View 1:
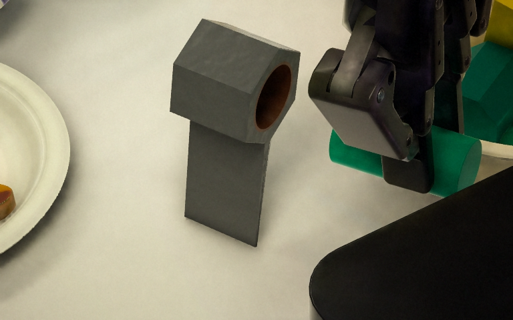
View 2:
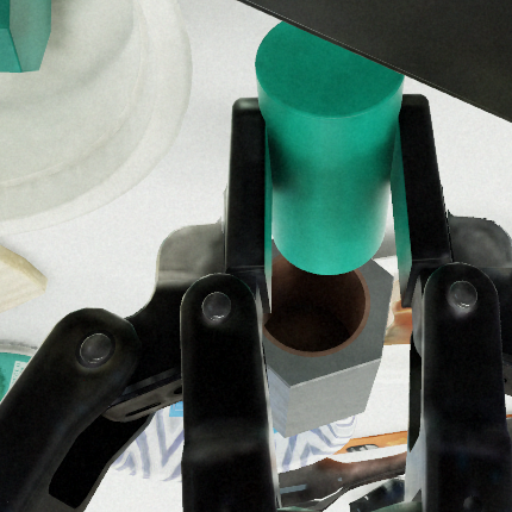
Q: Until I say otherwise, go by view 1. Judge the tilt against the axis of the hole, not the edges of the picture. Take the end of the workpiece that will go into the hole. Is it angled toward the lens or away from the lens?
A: Toward the lens
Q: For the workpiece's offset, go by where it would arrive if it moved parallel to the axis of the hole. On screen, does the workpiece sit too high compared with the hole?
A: No
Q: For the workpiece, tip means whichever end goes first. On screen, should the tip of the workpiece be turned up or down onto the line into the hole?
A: up
